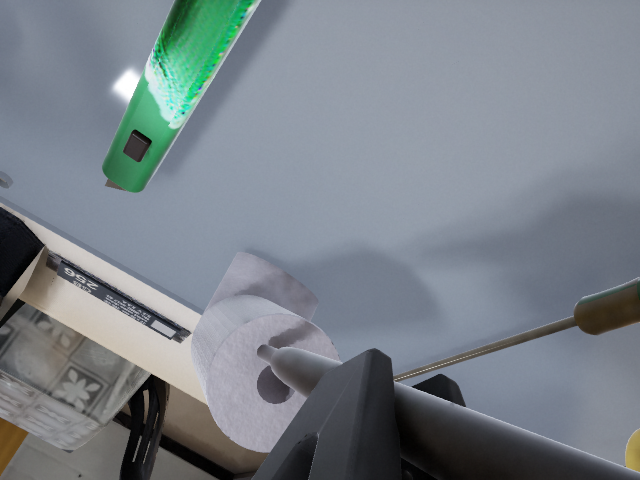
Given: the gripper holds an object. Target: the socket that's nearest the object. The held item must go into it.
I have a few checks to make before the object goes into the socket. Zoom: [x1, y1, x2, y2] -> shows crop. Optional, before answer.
[160, 240, 350, 430]
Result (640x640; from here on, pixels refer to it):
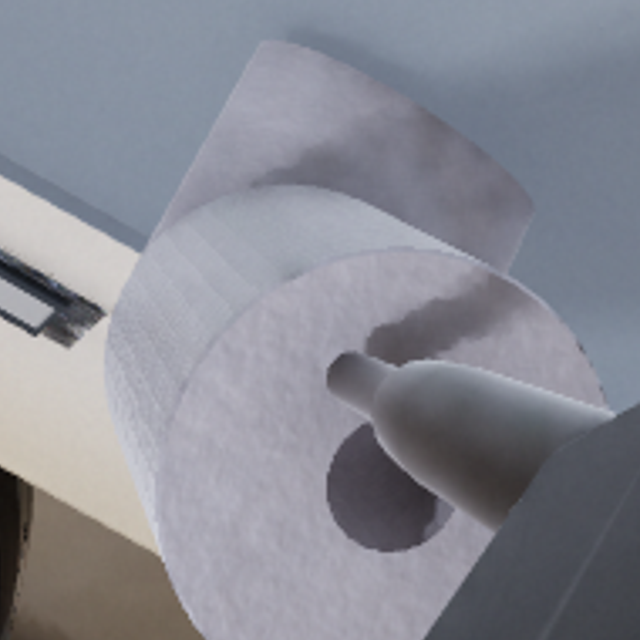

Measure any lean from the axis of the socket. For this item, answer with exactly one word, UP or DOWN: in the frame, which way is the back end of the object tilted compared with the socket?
UP

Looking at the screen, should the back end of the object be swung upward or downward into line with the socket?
downward

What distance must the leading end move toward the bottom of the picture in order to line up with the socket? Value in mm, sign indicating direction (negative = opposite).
8.9

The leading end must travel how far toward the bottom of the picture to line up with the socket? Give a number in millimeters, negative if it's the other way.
8.9

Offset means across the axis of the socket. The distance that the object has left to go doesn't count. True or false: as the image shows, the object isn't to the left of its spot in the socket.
False

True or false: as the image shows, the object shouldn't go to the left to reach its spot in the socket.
True

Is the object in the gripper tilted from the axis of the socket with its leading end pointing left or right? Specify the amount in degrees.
5° left

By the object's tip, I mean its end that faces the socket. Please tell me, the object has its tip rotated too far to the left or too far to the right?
Too far to the left.
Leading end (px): (351, 378)
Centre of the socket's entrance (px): (394, 483)
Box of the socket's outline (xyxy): [326, 414, 460, 552]
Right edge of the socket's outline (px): (461, 479)
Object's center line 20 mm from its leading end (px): (431, 416)
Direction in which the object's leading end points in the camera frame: [-0.35, 0.04, 0.94]
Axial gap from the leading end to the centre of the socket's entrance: 3.1 mm
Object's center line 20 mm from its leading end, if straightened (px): (405, 429)
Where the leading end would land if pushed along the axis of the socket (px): (344, 371)
